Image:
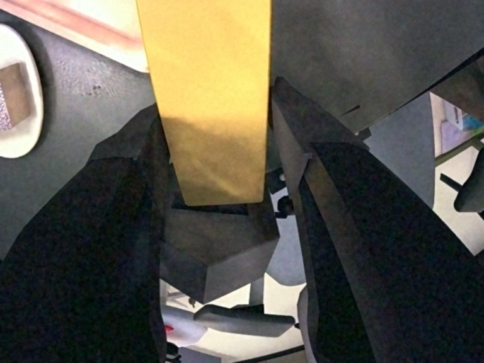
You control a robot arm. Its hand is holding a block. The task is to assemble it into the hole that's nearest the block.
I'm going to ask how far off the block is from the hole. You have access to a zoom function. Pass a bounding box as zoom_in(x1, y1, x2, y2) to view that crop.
zoom_in(80, 0, 380, 300)
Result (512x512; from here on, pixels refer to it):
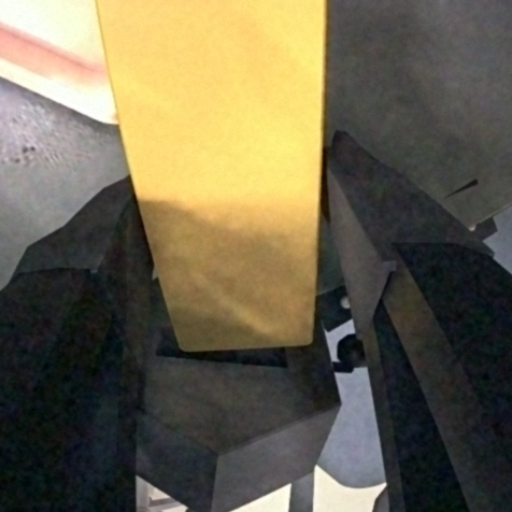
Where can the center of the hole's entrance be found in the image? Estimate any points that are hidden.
(222, 346)
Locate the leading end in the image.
(245, 332)
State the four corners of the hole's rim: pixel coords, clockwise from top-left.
(162, 325), (283, 337), (287, 367), (155, 355)
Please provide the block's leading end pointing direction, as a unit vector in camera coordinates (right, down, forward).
[0.02, 0.68, 0.73]
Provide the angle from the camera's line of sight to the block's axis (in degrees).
40.1
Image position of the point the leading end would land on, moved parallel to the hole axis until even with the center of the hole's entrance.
(243, 348)
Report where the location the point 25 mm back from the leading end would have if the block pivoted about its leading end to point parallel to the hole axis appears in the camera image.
(263, 230)
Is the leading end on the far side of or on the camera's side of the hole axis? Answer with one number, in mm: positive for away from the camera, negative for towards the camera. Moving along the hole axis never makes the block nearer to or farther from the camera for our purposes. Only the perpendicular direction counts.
+0.2
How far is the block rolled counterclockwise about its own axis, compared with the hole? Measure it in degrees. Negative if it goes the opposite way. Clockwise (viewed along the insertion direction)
+0.3
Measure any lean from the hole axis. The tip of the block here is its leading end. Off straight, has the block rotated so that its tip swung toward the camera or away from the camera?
Away from the camera
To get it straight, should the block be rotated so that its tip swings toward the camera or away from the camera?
Toward the camera
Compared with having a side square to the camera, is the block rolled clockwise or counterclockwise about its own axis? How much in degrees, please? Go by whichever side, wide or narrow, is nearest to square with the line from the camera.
4.8° clockwise
